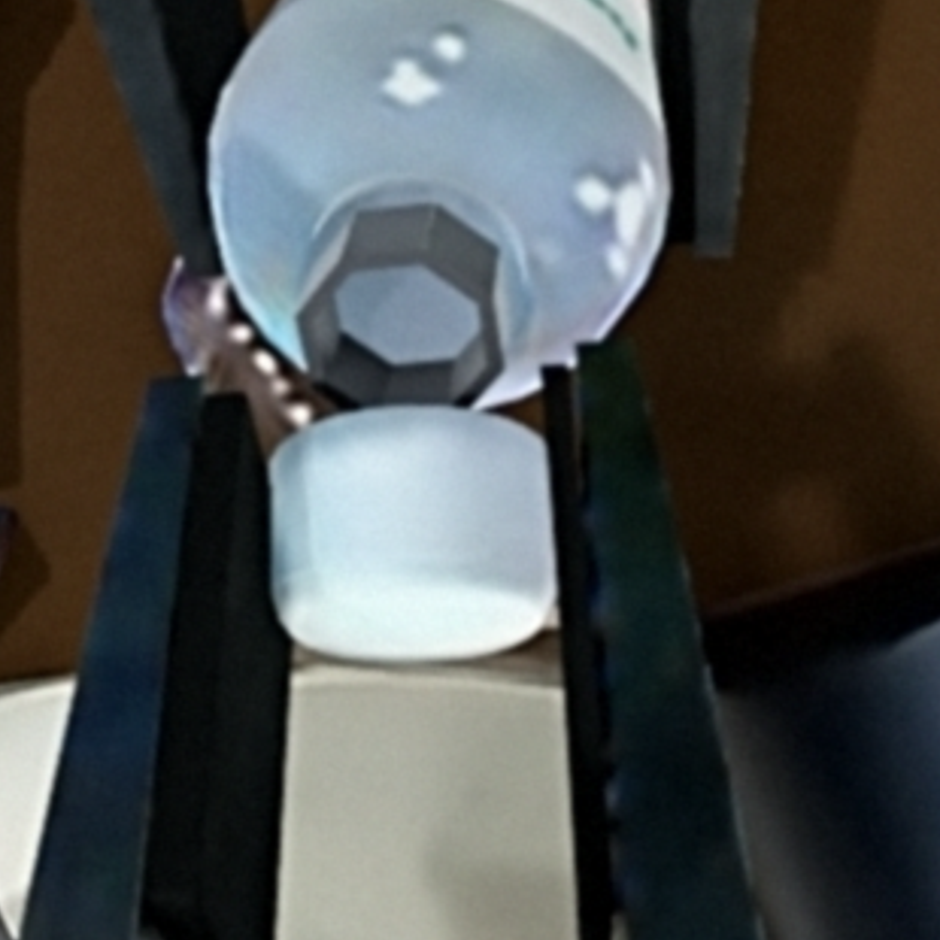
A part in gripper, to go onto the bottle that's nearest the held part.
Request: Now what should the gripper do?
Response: Tilt the part's rear end 12° left and 33° to the near side, pivoting on its leading end. Shift the part 2.7 mm left and 6.8 mm to the near side. Then slide it straight on.
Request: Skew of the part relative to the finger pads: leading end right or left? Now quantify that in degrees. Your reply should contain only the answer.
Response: 0°
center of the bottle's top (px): (400, 344)
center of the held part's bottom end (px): (410, 467)
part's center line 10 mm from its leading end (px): (414, 588)
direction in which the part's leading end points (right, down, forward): [-0.01, -0.92, 0.40]
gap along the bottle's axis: 6.9 mm
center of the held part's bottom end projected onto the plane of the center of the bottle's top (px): (419, 422)
